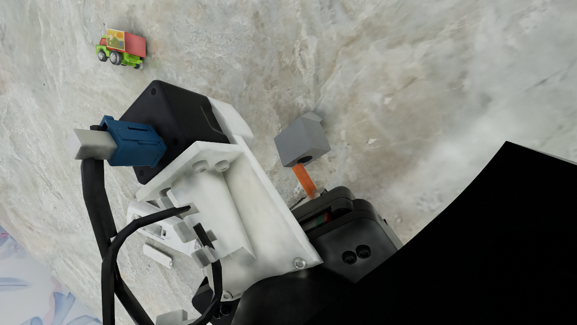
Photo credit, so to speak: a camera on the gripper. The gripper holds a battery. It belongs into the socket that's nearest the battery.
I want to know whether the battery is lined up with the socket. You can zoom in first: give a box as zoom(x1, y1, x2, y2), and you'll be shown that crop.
zoom(230, 120, 330, 220)
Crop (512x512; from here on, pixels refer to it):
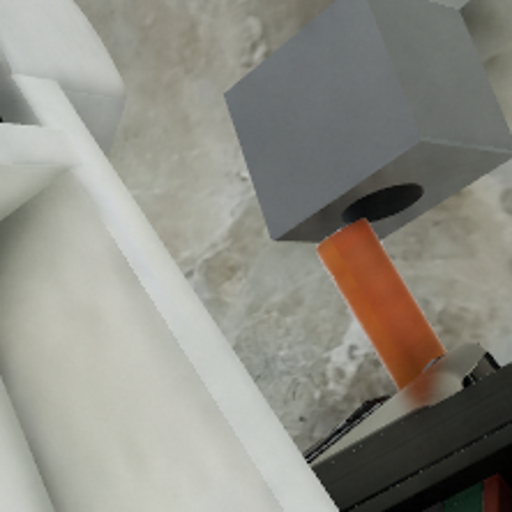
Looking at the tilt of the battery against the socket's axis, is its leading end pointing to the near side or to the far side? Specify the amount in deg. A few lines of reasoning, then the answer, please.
If it were straight, the battery would be seen about 72° from end-on
It's seen about 86° from end-on
Its tail end leans 86 - 72 = 14° to the far side, so its leading end points to the near side
Answer: 14 degrees to the near side
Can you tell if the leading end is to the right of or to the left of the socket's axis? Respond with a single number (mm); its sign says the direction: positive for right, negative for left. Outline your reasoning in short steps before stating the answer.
Leading end at [338, 231], socket at [382, 204]
Gap along the axis ≈ 4.1 mm
Pushed straight in, it lands at [331, 209]
Its miss has a component of 50.2 px left
Scale that way ≈ 5.69 px/mm
Offset = 50.2 / 5.69 = 8.8 mm
Answer: -8.8
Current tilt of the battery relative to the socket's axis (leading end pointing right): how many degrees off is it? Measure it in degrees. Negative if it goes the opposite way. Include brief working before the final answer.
Leading end at [338, 231]
20 mm back along its center line: [398, 331]
If it were straight, that would be at [376, 339]
The difference has a component of 23.1 px right
At about 5.94 px/mm, that's 23.1 / 5.94 = 3.9 mm
Its tail end leans asin(3.9 / 20) = 11° that way, so its leading end points left
Answer: -11
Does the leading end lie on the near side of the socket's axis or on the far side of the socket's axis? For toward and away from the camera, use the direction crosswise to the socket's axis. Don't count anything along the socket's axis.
Near side
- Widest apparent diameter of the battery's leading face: 60 px
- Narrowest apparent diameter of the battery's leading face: 5 px
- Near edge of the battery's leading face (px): [338, 228]
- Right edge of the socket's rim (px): [424, 189]
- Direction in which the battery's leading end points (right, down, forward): [-0.51, -0.85, 0.10]
